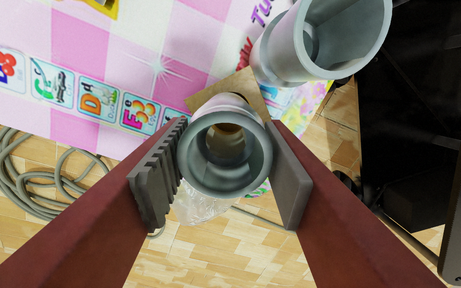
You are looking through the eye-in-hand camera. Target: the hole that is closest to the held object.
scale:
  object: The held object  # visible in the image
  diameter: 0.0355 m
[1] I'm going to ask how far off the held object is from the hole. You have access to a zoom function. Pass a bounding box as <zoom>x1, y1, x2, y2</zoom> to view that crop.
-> <zoom>170, 70, 290, 190</zoom>
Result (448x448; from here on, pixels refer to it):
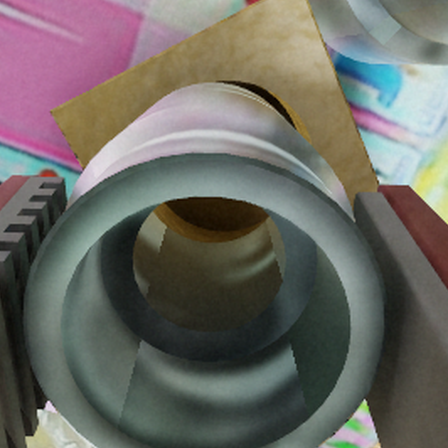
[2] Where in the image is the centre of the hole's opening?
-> (228, 172)
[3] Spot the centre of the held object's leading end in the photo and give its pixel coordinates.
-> (212, 174)
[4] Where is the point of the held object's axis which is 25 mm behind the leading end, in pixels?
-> (211, 203)
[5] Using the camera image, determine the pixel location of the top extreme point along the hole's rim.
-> (228, 80)
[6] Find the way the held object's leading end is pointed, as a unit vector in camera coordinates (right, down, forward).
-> [-0.01, -0.36, 0.93]
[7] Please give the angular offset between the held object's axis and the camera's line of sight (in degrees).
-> 11°
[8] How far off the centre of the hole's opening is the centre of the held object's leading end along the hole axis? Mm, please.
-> Hard to tell when looking along the axis: roughly 0 to 9 mm. A look from the side would help.
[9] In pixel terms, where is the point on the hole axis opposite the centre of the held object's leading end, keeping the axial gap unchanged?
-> (229, 175)
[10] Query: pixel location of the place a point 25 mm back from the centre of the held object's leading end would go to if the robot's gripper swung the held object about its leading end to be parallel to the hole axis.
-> (216, 201)
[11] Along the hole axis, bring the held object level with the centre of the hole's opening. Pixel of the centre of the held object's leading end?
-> (212, 171)
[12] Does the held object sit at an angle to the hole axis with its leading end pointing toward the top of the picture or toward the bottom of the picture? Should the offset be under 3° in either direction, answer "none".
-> none
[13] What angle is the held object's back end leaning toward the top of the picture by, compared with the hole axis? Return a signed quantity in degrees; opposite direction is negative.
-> -1
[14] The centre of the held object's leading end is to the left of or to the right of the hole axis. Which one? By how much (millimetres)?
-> left, 3 mm
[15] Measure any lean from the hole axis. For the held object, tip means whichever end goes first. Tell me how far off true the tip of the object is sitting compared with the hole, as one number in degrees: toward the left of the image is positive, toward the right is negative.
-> -2°
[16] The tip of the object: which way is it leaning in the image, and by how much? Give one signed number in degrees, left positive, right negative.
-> -2°
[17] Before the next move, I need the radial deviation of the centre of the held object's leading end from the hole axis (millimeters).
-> 3 mm
